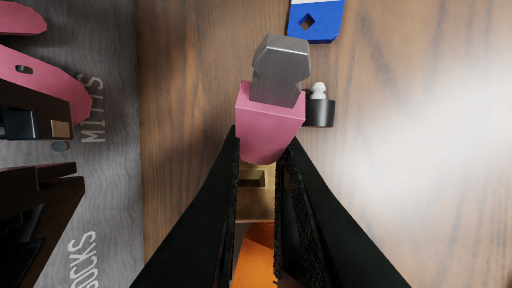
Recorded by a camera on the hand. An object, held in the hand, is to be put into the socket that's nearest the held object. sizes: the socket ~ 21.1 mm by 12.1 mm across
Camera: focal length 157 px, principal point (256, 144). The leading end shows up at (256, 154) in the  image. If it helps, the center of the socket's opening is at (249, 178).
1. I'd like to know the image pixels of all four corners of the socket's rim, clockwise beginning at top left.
(234, 169), (264, 170), (265, 186), (234, 186)
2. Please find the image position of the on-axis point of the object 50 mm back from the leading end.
(277, 78)
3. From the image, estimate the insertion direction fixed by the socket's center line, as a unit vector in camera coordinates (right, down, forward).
[-0.12, 0.48, 0.87]
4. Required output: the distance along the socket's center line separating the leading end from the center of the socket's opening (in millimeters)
31.0 mm
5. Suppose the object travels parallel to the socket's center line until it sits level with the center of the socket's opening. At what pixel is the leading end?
(250, 173)
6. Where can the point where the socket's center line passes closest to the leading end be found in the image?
(255, 160)
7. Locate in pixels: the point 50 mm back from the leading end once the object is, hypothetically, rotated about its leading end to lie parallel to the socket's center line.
(280, 73)
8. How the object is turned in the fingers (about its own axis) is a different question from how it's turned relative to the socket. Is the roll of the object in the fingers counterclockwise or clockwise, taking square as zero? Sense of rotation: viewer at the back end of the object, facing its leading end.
clockwise
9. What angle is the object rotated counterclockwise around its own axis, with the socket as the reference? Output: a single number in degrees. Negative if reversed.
-9.8
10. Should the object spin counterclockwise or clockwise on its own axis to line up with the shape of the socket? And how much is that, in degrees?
counterclockwise, 9.8°
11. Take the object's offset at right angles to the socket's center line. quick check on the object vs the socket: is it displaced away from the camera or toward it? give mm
away from the camera, 3.6 mm
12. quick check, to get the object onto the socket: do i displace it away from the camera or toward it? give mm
toward the camera, 3.6 mm
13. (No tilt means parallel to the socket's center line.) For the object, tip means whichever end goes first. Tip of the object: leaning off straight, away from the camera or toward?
Away
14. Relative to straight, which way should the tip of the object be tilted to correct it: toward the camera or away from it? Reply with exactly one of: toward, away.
toward
